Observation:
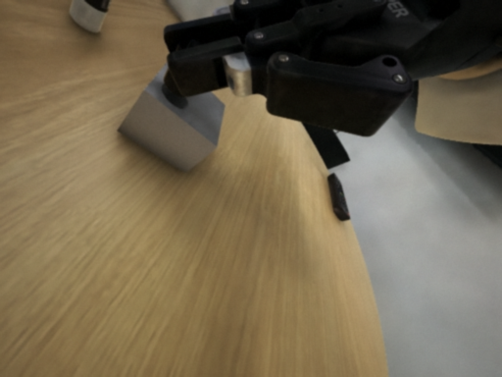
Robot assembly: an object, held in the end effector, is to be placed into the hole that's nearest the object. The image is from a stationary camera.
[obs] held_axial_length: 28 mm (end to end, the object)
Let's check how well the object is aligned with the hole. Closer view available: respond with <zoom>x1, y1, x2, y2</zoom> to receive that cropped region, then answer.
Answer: <zoom>100, 40, 200, 140</zoom>
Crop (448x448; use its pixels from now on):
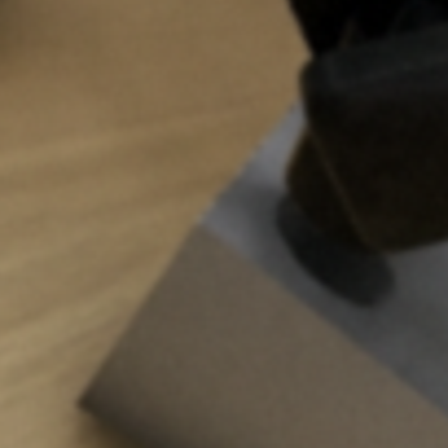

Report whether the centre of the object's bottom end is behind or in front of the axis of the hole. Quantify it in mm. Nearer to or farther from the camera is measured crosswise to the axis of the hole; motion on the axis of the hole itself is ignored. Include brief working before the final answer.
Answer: Bottom at [343, 208], hole at [339, 252]
Gap along the axis ≈ 7.3 mm
Pushed straight in, it lands at [314, 244]
Its miss has a component of 10.5 px toward the viewer
Scale that way ≈ 3.7 px/mm
Offset = 10.5 / 3.7 = 2.8 mm
Answer: 2.8 mm in front

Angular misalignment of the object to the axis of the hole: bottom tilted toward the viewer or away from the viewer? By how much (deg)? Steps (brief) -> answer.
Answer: Bottom at [343, 208]
10 mm back along its center line: [377, 151]
If it were straight, that would be at [384, 156]
The difference has a component of 1.5 px toward the viewer
At about 3.42 px/mm, that's 1.5 / 3.42 = 0.4 mm
Its upper end leans asin(0.4 / 10) = 2° that way, so its bottom points away from the viewer
Answer: 2 deg away

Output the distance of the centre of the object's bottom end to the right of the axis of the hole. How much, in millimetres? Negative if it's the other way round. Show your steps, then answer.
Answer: Bottom at [343, 208], hole at [339, 252]
Gap along the axis ≈ 7.3 mm
Pushed straight in, it lands at [314, 244]
Its miss has a component of 23.7 px to the left
Scale that way ≈ 8.22 px/mm
Offset = 23.7 / 8.22 = 2.9 mm
Answer: -2.9

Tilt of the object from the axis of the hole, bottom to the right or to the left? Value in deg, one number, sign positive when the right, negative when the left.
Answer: 5

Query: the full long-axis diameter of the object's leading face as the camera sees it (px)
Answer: 140

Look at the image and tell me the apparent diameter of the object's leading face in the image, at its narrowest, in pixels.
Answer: 64

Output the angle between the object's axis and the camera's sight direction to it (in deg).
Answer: 58

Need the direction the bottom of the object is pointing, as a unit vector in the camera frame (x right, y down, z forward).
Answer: [-0.68, 0.43, 0.60]
